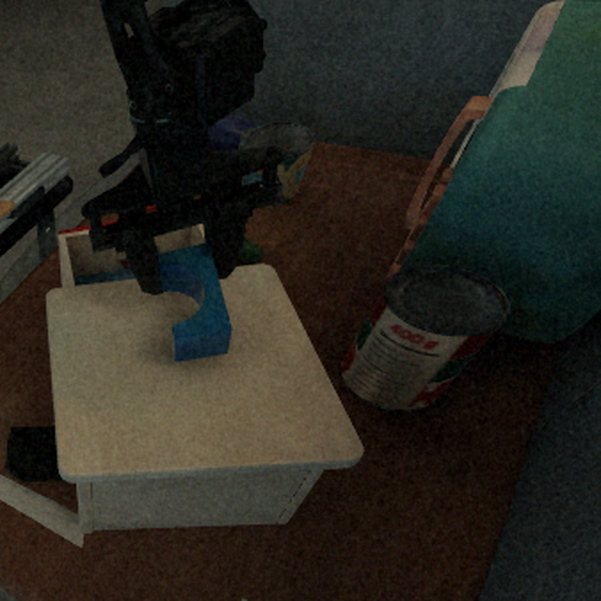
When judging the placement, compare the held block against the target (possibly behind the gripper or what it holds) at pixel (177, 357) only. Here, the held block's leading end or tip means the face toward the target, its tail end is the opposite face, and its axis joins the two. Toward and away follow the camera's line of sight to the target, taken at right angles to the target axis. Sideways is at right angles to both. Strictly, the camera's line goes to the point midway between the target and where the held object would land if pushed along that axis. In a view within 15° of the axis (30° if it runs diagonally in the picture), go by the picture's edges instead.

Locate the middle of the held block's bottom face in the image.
[191, 315]

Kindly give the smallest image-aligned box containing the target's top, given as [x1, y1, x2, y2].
[45, 260, 370, 476]

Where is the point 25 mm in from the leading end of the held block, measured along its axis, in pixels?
[192, 292]

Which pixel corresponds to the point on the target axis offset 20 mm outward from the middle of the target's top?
[181, 334]

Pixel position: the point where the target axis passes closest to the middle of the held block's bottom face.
[179, 344]

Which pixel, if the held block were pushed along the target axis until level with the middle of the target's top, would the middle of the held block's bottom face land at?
[188, 328]

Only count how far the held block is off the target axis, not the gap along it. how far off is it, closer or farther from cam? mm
farther, 25 mm

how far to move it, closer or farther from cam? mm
closer, 25 mm

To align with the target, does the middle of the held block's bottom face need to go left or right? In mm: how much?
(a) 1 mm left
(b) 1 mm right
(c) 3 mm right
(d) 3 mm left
d

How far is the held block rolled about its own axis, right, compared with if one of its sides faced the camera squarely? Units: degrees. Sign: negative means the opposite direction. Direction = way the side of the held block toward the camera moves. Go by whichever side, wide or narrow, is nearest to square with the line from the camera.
+13

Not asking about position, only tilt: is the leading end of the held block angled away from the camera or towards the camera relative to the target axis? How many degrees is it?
away, 15°

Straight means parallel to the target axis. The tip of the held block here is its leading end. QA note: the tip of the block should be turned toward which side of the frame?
Left

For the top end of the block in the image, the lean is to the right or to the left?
left
